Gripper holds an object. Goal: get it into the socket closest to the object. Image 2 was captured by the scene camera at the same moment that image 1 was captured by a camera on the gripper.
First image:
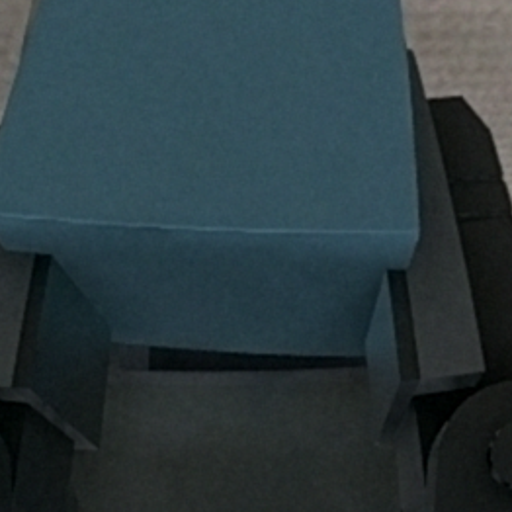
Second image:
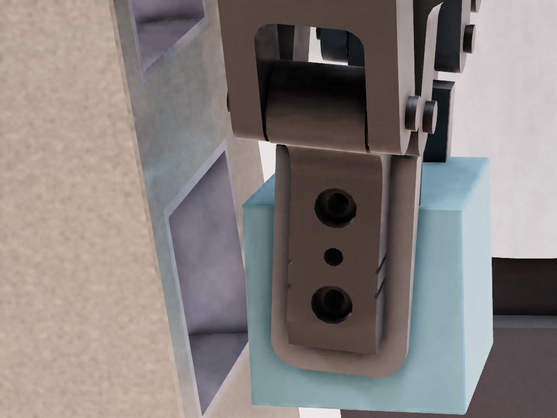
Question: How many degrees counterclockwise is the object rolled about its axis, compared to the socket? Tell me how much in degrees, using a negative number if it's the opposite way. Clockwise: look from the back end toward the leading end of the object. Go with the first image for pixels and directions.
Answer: -4
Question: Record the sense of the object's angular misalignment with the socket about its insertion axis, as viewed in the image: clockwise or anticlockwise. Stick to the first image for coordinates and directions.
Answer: clockwise
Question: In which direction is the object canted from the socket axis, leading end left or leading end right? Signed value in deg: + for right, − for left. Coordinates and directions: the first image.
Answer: -1
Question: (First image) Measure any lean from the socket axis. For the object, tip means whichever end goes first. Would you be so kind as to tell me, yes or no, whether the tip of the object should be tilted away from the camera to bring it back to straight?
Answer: Yes
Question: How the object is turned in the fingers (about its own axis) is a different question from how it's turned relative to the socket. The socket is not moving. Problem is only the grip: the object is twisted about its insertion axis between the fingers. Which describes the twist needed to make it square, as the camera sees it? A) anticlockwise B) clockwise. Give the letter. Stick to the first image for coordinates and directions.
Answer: A
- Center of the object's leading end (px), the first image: (240, 226)
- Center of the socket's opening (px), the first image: (247, 251)
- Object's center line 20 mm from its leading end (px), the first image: (224, 145)
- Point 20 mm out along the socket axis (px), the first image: (235, 197)
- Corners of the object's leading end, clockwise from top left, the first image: (130, 115), (374, 118), (377, 357), (86, 339)
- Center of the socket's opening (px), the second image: (214, 278)
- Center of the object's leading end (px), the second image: (271, 275)
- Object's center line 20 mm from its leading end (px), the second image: (387, 278)
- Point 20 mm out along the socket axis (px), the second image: (327, 272)
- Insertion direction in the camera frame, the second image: [-0.96, 0.06, 0.26]
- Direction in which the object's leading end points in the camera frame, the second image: [-0.97, -0.02, 0.23]
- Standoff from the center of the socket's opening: 10.2 mm
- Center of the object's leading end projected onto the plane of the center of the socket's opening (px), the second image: (214, 278)
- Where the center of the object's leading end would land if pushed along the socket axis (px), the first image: (246, 250)
